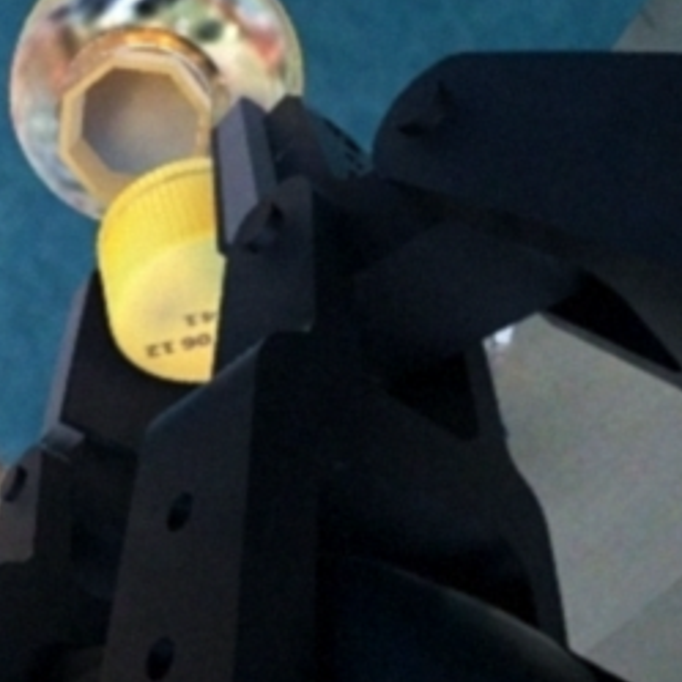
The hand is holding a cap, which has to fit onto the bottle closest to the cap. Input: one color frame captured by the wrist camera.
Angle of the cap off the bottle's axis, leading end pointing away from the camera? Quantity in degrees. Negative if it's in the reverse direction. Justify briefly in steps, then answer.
Leading end at (196, 240)
10 mm back along its center line: (209, 284)
If it were straight, that would be at (195, 265)
The difference has a component of 17.2 px further from the camera
At about 6.41 px/mm, that's 17.2 / 6.41 = 2.7 mm
Its rear end leans asin(2.7 / 10) = 16° that way, so its leading end points nearer to the camera
Answer: -16
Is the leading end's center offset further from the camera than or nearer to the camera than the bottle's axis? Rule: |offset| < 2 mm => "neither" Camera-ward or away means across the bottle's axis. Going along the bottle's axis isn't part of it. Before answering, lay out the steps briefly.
Leading end at (196, 240), bottle at (133, 134)
Gap along the axis ≈ 7.6 mm
Pushed straight on, it lands at (197, 223)
Its miss has a component of 73.9 px further from the camera
Scale that way ≈ 5.93 px/mm
Offset = 73.9 / 5.93 = 12.5 mm
Answer: Further
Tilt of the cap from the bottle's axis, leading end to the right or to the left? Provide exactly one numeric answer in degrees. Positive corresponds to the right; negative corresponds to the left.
-16
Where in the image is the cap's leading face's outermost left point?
(97, 236)
